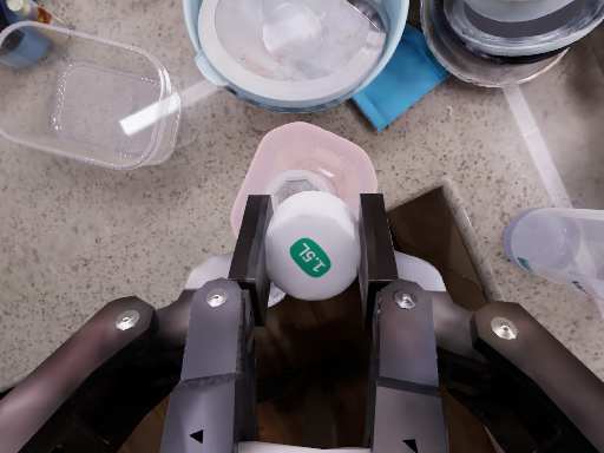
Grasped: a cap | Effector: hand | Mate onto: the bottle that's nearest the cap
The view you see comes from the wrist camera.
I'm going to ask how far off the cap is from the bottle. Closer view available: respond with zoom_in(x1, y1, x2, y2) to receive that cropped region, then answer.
zoom_in(220, 120, 400, 300)
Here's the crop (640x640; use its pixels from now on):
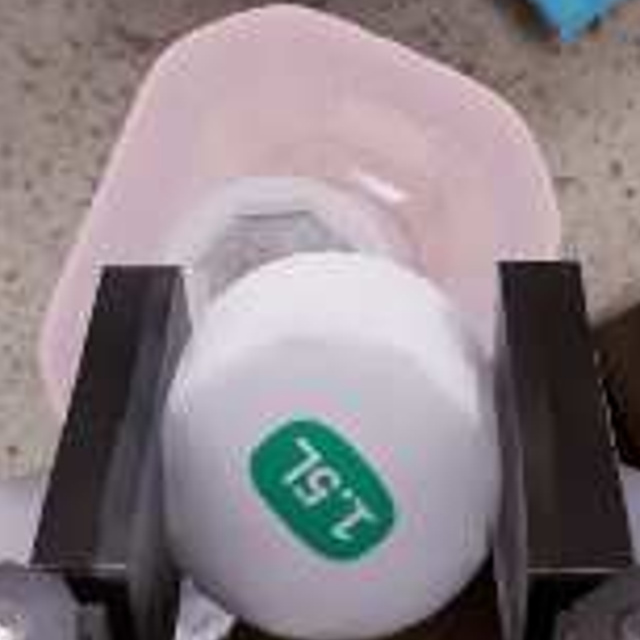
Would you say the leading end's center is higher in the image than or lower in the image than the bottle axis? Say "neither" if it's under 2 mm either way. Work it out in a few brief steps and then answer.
Leading end at (335, 405), bottle at (279, 300)
Gap along the axis ≈ 28.5 mm
Pushed straight on, it lands at (338, 378)
Its miss has a component of 77.7 px down in the image
Scale that way ≈ 8.29 px/mm
Offset = 77.7 / 8.29 = 9.4 mm
Answer: lower
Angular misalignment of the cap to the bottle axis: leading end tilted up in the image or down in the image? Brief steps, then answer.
Leading end at (335, 405)
20 mm back along its center line: (325, 487)
If it were straight, that would be at (331, 433)
The difference has a component of 55.4 px down in the image
At about 11.95 px/mm, that's 55.4 / 11.95 = 4.6 mm
Its tail end leans asin(4.6 / 20) = 13° that way, so its leading end points up in the image
Answer: up
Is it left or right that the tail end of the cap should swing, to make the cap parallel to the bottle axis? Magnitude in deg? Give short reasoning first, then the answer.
Leading end at (335, 405)
20 mm back along its center line: (325, 487)
If it were straight, that would be at (331, 433)
The difference has a component of 6.0 px left
At about 12.0 px/mm, that's 6.0 / 12.0 = 0.5 mm
Its tail end leans asin(0.5 / 20) = 1° that way, so its leading end points right
Answer: right, 1°
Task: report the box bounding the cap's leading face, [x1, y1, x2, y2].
[177, 251, 495, 547]
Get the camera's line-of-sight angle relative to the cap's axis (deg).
20°
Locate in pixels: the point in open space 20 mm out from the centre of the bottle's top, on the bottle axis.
(268, 306)
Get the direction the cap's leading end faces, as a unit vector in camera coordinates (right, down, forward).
[0.07, -0.32, 0.94]
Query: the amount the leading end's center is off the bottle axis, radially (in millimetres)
11.8 mm
